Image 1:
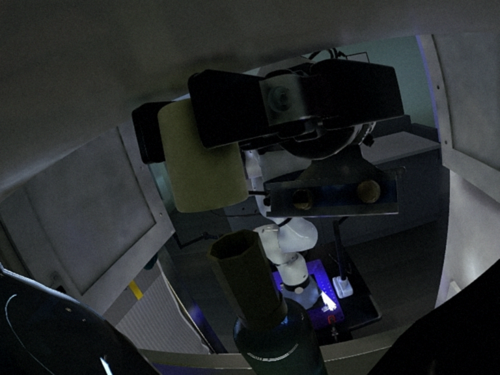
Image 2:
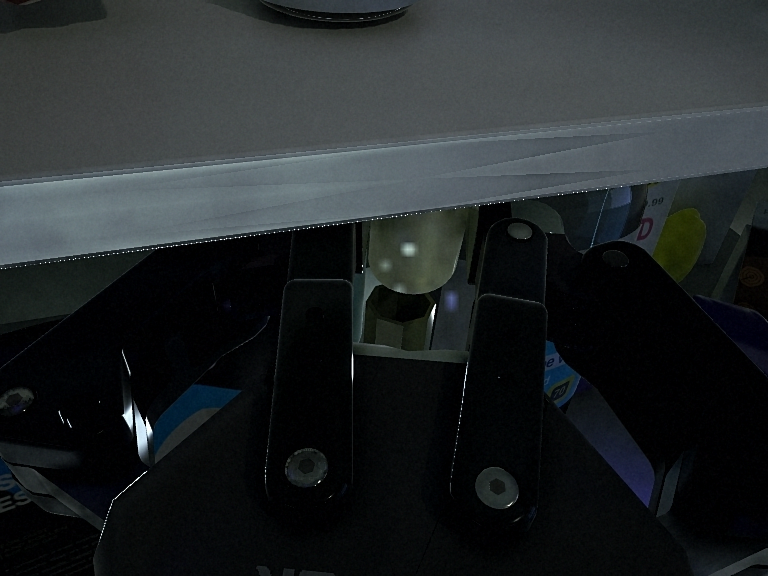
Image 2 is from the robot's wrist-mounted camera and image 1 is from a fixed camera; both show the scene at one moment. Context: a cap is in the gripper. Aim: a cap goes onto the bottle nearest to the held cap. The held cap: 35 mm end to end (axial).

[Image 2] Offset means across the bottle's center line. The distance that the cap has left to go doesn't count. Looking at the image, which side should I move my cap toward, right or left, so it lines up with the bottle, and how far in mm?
Left, 2.0 mm
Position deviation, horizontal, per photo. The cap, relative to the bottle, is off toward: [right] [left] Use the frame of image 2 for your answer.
Right
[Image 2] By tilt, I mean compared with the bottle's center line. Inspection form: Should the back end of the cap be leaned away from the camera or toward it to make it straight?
The back end should be leaned 14° away from the camera.
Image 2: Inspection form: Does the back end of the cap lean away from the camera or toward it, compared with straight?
The back end leans 14° toward the camera.
